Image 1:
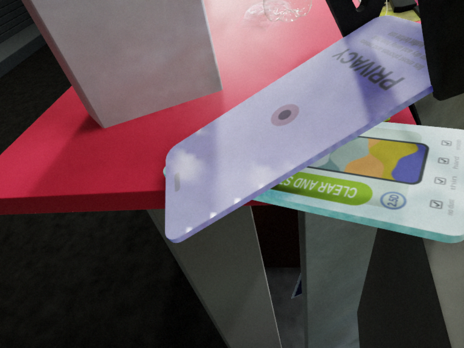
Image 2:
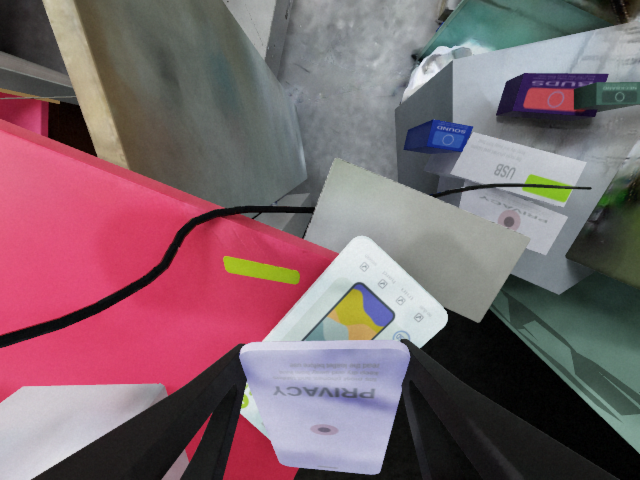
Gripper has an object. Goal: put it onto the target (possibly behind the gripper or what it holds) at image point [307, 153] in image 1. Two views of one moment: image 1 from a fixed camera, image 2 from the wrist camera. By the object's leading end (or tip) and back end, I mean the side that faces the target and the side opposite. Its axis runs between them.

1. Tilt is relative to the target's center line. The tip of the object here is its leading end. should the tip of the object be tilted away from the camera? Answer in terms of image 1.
no
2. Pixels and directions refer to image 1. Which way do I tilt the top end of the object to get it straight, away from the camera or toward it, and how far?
Away from the camera, 6 degrees
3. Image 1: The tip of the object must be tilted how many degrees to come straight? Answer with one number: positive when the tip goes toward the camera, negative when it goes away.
+6°
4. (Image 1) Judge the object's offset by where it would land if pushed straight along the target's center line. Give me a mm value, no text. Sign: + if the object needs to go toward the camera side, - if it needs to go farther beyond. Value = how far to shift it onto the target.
-6.7
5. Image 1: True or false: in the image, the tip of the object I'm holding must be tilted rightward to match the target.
False
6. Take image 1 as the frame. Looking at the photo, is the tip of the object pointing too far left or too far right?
It's pointing too far right.
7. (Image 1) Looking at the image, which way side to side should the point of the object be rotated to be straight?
Left
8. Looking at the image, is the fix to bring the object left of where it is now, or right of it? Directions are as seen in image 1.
The fix is to bring it right.
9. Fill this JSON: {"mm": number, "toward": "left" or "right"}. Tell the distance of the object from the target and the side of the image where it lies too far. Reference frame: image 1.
{"mm": 9.2, "toward": "left"}
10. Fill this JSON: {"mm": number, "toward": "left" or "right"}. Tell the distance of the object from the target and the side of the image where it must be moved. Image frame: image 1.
{"mm": 9.2, "toward": "right"}
